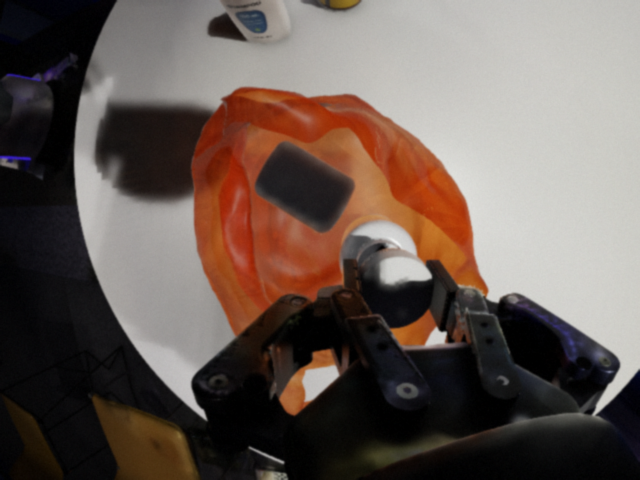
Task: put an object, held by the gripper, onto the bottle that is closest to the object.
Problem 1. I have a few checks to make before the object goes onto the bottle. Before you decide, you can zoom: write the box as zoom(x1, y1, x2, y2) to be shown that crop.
zoom(320, 190, 440, 310)
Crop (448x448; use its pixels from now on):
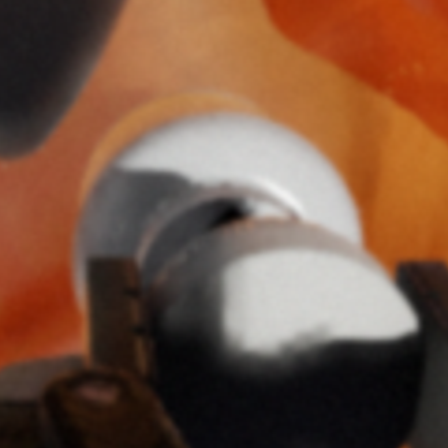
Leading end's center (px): (263, 338)
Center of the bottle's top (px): (231, 291)
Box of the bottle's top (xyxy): [136, 195, 324, 382]
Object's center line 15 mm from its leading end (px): (282, 385)
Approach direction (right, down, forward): [0.09, -0.14, 0.99]
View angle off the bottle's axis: 14°
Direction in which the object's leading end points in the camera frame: [0.04, -0.30, 0.95]
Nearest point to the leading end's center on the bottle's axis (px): (252, 343)
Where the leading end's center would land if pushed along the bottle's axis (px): (240, 286)
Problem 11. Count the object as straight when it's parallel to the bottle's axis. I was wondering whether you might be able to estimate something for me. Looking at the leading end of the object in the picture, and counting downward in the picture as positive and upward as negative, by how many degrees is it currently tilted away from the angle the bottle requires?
-9°
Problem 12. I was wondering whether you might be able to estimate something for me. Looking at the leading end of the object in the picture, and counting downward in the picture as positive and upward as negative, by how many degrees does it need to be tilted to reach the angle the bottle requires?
+9°
